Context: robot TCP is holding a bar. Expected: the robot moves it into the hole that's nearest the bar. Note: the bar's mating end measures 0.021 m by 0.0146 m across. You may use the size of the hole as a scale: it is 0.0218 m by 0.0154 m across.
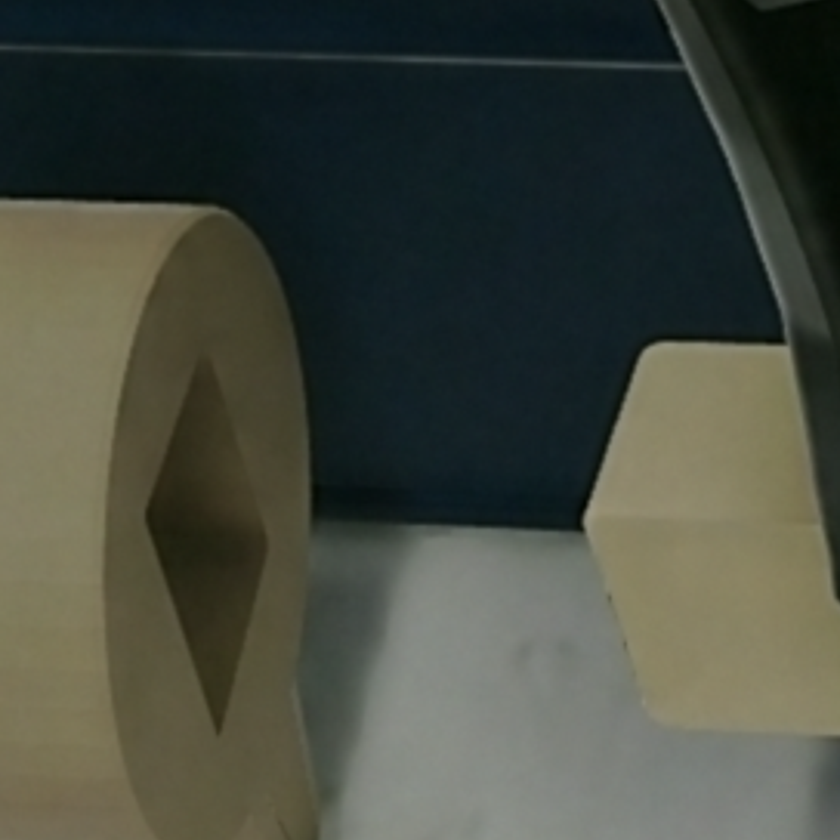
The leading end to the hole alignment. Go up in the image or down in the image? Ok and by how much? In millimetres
down, 1.5 mm
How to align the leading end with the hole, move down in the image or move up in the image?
down
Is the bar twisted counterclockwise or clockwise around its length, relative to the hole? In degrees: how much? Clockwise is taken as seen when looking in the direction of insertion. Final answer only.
counterclockwise, 1°
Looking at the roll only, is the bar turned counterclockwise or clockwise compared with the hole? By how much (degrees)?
counterclockwise, 1°
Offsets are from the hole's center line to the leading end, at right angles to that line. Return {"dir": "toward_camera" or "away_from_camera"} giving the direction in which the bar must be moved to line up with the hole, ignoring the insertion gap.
{"dir": "away_from_camera"}
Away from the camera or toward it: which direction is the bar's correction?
Away from the camera.
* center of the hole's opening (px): [210, 537]
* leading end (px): [636, 531]
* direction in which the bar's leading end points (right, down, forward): [-0.96, -0.02, 0.29]
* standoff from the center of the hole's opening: 30.6 mm
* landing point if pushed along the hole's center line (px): [162, 512]
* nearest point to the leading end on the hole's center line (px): [676, 557]
